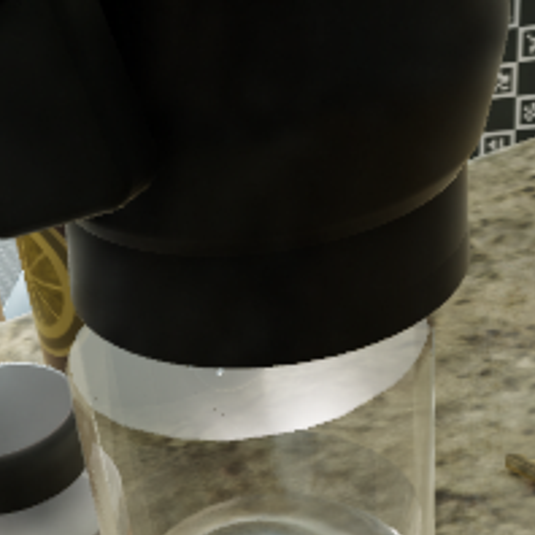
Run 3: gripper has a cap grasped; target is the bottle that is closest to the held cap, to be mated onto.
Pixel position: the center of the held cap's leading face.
(262, 264)
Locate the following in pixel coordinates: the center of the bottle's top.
(242, 334)
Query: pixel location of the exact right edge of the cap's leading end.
(467, 240)
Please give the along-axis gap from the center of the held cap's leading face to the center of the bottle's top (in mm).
5 mm
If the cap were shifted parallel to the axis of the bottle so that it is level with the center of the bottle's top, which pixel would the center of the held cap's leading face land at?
(265, 299)
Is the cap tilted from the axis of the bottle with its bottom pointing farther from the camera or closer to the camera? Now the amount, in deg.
Closer, 0.7 deg
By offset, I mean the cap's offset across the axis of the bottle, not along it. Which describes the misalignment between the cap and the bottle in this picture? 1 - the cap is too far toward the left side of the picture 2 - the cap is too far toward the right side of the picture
2
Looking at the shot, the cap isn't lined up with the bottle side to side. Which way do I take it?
Left
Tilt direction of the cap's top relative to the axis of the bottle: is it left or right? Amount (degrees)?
Right, 2.0 deg
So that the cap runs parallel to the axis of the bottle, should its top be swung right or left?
Left
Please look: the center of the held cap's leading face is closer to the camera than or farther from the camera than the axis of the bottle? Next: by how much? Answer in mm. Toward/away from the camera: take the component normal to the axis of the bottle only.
Farther, 8 mm
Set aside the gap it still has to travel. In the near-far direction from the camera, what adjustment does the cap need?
Move it nearer the camera.
